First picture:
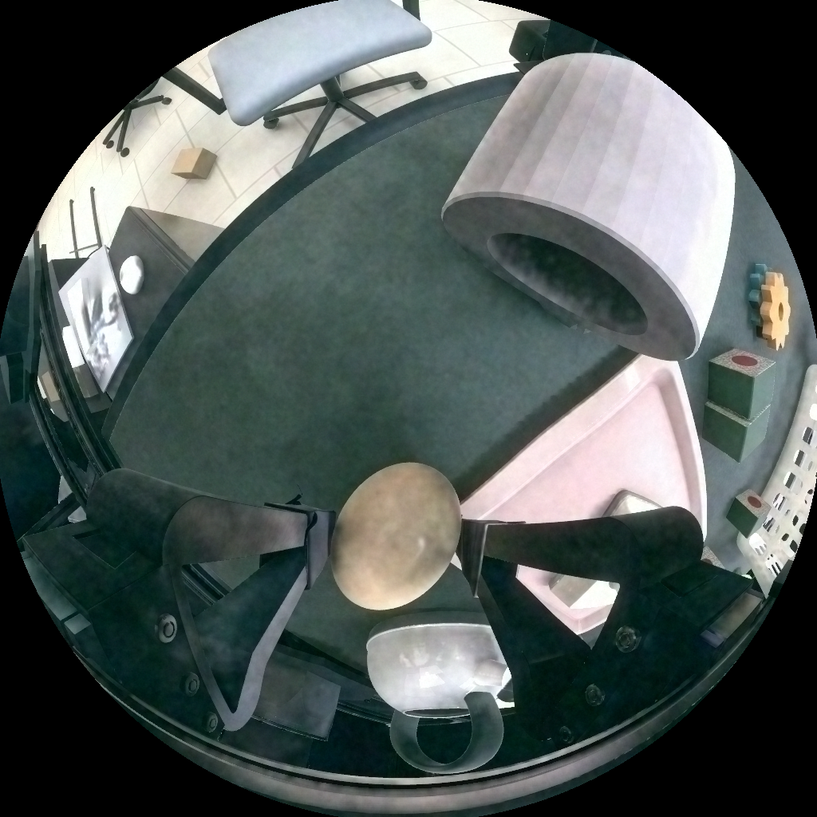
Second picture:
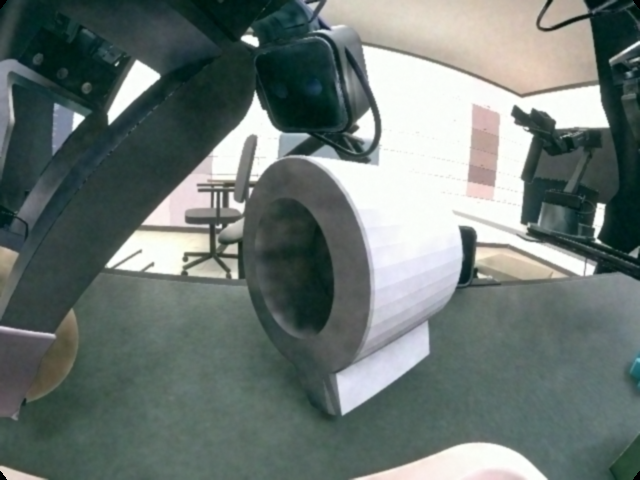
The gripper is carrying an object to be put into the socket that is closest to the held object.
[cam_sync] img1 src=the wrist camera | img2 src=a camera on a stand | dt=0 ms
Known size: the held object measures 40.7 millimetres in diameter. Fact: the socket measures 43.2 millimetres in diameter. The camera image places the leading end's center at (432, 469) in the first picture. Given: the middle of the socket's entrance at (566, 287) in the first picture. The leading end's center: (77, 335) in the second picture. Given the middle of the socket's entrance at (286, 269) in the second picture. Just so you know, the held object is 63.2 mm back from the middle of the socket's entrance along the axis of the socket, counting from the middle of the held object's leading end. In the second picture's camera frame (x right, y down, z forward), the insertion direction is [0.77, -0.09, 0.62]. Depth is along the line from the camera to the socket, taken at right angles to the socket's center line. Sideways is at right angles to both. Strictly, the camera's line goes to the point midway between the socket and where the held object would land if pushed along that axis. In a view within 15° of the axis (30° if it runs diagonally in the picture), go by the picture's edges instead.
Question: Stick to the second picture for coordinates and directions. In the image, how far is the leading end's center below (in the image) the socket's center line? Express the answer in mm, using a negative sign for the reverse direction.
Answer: 7.9
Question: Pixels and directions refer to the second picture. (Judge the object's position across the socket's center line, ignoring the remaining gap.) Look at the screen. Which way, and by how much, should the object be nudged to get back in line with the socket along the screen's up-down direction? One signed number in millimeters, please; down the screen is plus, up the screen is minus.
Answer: -7.9 mm
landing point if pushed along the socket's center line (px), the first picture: (537, 281)
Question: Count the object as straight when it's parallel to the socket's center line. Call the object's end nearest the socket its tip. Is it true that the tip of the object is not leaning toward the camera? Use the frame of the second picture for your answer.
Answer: Yes
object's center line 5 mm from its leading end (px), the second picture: (61, 333)
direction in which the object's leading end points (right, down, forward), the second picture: [0.73, 0.12, 0.67]
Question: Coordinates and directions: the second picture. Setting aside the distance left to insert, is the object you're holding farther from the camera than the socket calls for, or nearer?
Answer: Farther
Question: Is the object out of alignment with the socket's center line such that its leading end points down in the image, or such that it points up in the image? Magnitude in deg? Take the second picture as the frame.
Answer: down, 11°
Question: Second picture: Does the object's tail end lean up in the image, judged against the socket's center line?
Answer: yes
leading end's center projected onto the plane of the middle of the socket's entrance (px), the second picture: (278, 296)
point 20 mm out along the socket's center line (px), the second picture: (223, 280)
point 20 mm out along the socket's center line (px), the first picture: (529, 357)
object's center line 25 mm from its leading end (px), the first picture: (398, 531)
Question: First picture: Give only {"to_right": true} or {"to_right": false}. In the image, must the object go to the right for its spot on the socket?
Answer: {"to_right": true}
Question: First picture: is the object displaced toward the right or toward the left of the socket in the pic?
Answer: toward the left
